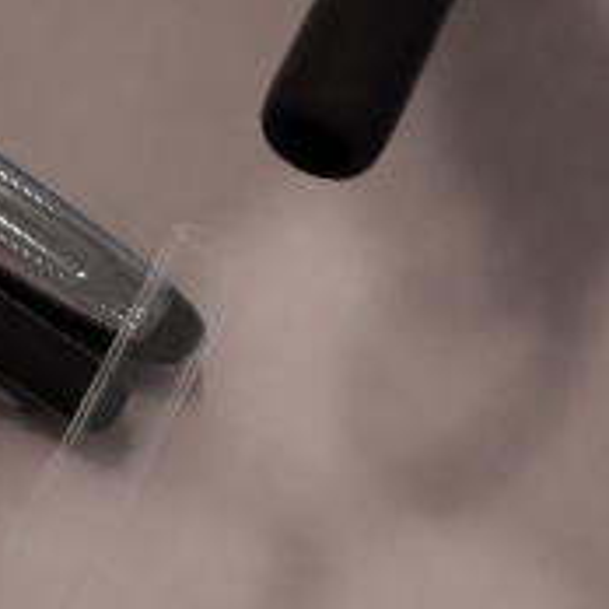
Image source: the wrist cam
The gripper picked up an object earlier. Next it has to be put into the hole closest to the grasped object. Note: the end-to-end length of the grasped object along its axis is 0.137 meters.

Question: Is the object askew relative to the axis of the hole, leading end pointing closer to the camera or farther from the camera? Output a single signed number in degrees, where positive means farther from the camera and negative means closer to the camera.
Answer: -8
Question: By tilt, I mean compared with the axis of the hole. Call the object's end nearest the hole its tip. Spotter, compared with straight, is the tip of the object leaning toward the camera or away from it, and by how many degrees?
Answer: Toward the camera, 8°
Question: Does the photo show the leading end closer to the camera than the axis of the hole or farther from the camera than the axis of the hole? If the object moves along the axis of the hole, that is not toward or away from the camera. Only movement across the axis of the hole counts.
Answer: Closer
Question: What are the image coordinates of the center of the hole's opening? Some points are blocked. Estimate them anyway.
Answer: (313, 144)
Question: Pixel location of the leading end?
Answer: (212, 245)
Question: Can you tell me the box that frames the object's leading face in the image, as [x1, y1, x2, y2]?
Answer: [175, 223, 250, 266]
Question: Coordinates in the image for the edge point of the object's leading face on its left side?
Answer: (175, 226)
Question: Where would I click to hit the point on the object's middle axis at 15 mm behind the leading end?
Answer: (107, 450)
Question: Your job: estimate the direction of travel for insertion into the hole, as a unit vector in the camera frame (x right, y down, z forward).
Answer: [0.43, -0.85, 0.31]
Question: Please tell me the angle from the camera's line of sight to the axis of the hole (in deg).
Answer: 61
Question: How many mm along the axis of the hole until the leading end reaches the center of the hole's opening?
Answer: 11 mm
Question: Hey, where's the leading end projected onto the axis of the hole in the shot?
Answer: (249, 273)
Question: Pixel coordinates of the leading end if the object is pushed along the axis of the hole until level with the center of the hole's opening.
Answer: (280, 114)
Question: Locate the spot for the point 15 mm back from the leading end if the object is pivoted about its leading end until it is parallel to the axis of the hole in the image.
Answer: (108, 447)
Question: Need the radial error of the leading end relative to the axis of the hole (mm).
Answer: 3
